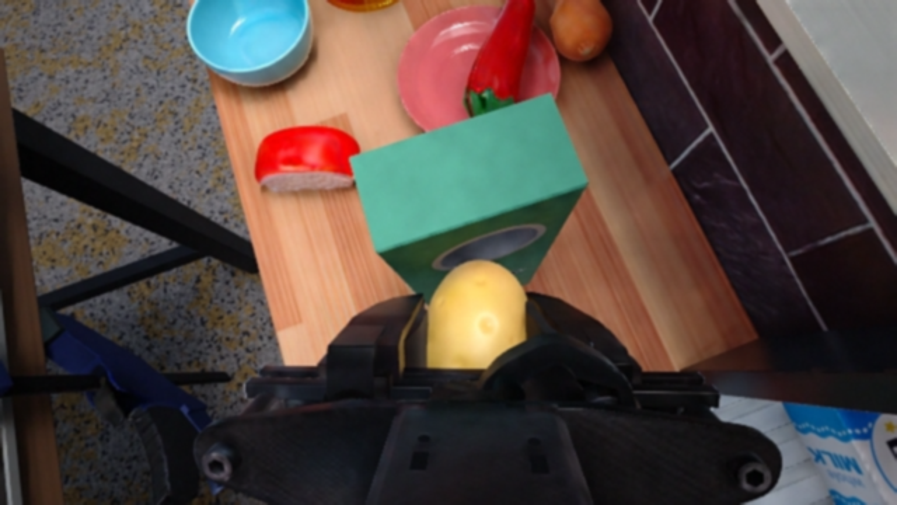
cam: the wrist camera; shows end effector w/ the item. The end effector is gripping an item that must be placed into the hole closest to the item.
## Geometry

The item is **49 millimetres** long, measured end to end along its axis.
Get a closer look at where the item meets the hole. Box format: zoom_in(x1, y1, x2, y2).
zoom_in(380, 200, 580, 400)
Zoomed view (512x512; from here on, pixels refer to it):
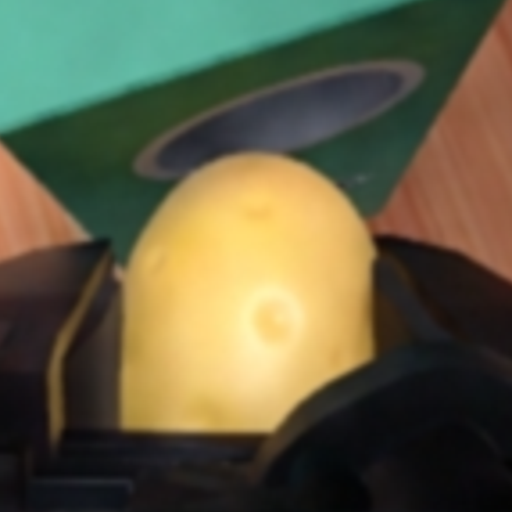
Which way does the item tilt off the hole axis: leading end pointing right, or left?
Right
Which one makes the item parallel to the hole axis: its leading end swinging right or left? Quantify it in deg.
Left, 22°
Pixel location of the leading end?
(262, 155)
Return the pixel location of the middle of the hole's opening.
(279, 123)
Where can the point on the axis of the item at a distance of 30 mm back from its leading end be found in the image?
(246, 407)
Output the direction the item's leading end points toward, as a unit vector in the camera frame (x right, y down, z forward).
[0.08, -0.97, 0.24]
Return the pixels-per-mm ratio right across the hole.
8.2
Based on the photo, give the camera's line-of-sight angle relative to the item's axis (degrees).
77°
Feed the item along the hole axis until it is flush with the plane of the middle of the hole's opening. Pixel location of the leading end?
(254, 132)
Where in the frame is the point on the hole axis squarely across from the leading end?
(287, 146)
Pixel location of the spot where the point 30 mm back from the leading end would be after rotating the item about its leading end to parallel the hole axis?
(343, 396)
